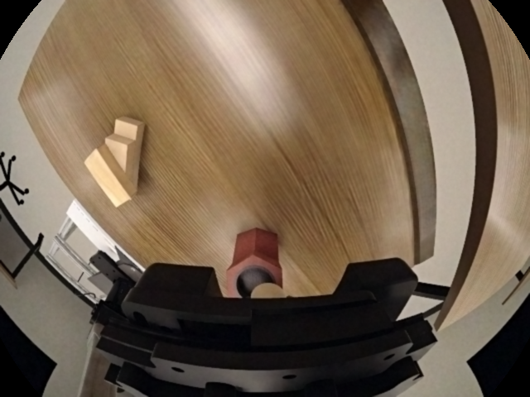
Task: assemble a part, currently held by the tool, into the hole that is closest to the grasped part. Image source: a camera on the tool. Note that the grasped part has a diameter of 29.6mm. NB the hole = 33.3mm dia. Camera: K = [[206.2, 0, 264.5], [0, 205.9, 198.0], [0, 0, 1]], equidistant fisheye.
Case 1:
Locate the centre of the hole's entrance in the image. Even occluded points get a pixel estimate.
(254,285)
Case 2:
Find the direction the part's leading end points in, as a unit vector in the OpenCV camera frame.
[-0.02, 0.00, 1.00]
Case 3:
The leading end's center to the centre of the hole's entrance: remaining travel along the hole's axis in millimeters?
Can't tell exactly from this far: probably 6 to 26 mm. A closer look would help.
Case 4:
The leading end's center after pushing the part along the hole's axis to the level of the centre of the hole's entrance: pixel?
(267,293)
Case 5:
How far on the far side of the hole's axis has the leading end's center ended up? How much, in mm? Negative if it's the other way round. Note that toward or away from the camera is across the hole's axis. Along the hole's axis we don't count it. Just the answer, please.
8
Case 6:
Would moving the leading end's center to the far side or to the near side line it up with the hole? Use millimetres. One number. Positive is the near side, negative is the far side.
8
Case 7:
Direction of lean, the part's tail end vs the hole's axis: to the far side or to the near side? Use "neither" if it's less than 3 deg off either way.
far side
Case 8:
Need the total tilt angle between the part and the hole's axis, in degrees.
8
